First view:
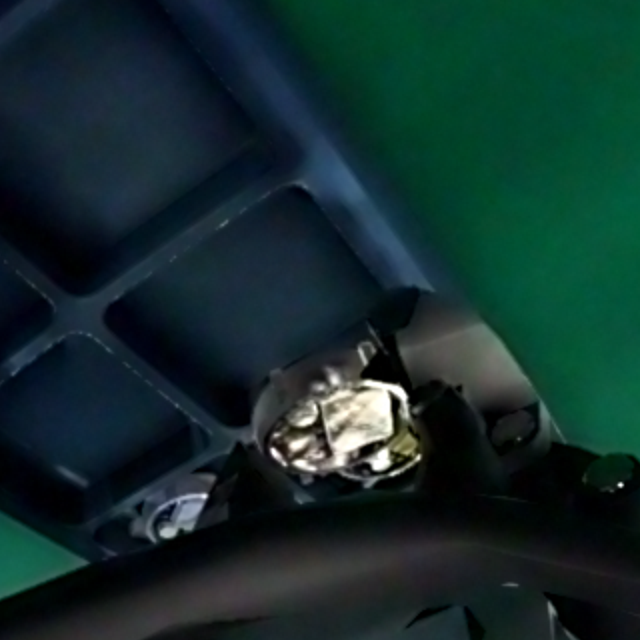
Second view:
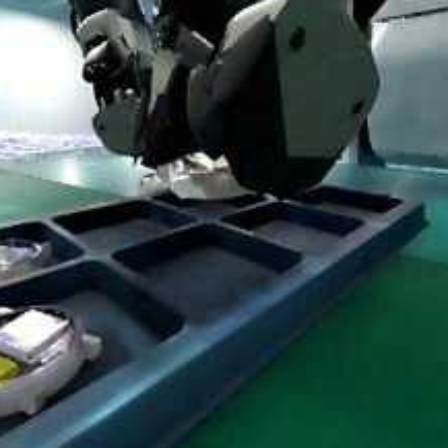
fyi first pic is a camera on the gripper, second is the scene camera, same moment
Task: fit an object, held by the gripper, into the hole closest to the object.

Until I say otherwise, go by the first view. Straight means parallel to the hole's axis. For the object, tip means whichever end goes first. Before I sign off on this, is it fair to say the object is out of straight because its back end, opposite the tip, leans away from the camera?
Yes
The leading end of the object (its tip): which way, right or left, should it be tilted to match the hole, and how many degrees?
Right, 3°
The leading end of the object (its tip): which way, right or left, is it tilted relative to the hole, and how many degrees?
Left, 3°
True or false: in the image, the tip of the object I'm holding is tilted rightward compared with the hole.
False
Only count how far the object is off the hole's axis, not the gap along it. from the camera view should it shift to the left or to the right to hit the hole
to the left
